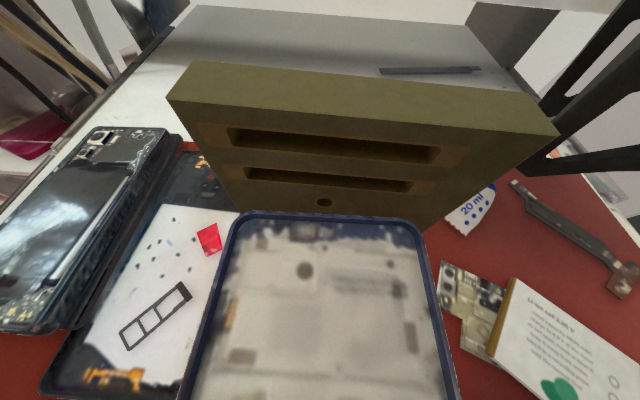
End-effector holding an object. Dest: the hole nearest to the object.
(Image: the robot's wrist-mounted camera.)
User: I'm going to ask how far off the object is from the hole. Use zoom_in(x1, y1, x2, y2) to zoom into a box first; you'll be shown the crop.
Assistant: zoom_in(140, 80, 460, 400)
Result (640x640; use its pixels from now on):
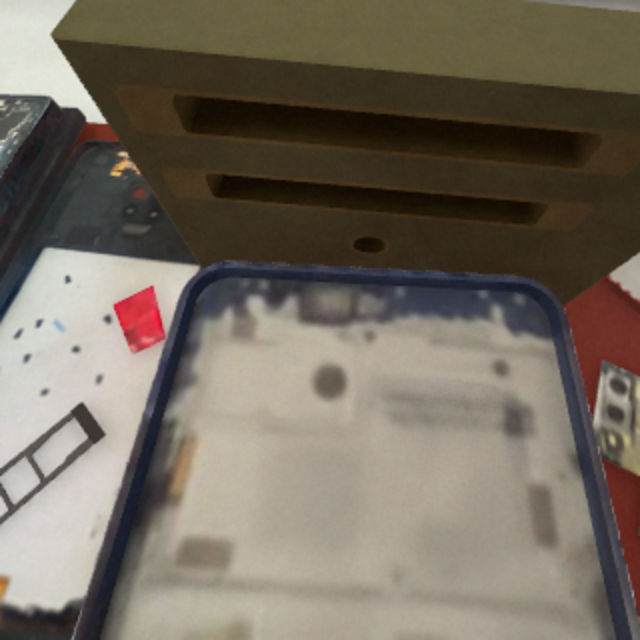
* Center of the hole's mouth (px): (376, 200)
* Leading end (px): (373, 273)
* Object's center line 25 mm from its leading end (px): (368, 396)
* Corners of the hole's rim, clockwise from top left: (202, 172), (552, 204), (534, 225), (213, 197)
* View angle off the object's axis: 63 deg
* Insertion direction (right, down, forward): [0.07, -0.86, 0.50]
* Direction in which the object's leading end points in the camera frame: [0.05, -0.85, 0.53]
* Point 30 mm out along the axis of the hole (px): (370, 325)
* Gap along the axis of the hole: 17.7 mm
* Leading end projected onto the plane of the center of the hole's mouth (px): (377, 206)
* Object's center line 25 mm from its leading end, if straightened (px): (366, 397)

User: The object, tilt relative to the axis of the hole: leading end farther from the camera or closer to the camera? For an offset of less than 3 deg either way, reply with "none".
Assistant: none

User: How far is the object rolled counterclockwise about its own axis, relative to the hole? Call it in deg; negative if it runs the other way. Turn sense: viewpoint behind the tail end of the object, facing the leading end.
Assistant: 3

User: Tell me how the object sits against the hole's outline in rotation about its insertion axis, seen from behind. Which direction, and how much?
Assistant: Counterclockwise, 3 degrees

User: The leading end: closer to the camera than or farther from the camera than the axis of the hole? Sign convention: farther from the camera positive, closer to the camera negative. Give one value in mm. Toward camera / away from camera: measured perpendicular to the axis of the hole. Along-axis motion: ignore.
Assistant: 2.3

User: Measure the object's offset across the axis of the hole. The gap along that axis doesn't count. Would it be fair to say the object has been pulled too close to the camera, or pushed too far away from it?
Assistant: pushed
